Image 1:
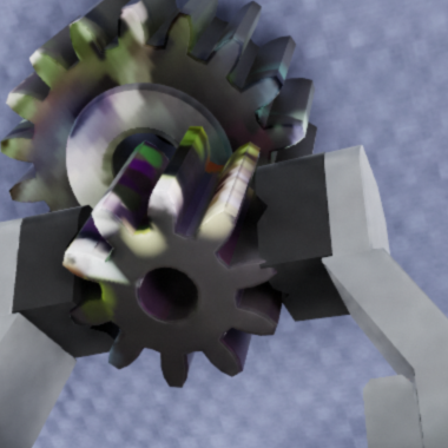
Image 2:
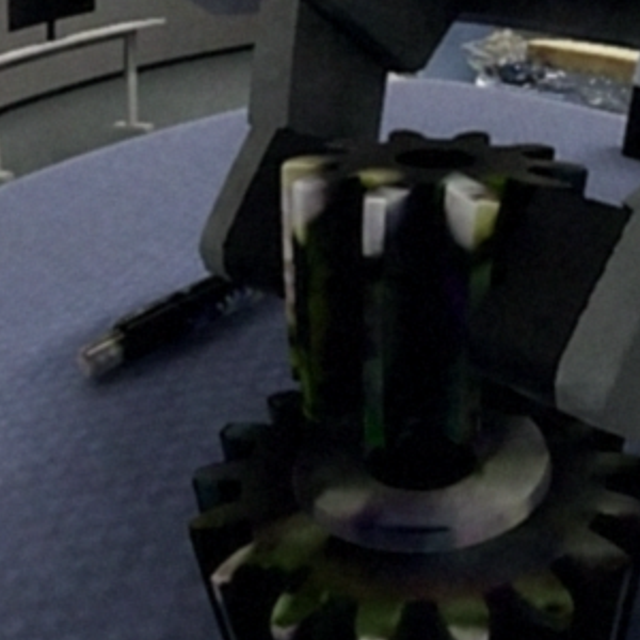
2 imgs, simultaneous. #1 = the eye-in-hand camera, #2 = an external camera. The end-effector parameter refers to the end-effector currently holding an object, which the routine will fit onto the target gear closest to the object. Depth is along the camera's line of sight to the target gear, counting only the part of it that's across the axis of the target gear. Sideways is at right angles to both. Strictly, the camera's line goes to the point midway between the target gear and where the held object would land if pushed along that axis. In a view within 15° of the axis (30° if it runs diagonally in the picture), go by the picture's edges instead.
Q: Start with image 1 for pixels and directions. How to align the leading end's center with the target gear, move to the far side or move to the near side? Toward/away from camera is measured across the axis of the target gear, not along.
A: near side

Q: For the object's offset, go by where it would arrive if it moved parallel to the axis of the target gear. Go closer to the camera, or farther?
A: Closer.

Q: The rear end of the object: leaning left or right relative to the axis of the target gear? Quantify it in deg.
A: left, 1°

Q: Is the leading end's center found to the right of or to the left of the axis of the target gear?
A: right

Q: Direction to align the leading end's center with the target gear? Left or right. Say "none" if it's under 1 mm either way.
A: left
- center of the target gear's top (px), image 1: (146, 170)
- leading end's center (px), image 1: (201, 216)
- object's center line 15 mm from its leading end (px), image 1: (182, 260)
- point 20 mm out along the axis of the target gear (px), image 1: (114, 224)
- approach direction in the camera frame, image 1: [0.20, -0.43, 0.88]
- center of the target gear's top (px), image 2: (421, 448)
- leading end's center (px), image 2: (423, 373)
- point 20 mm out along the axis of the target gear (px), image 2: (426, 266)
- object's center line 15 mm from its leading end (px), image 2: (429, 250)
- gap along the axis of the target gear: 2.5 mm
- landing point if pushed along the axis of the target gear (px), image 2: (423, 392)
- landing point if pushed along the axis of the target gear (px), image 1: (204, 209)
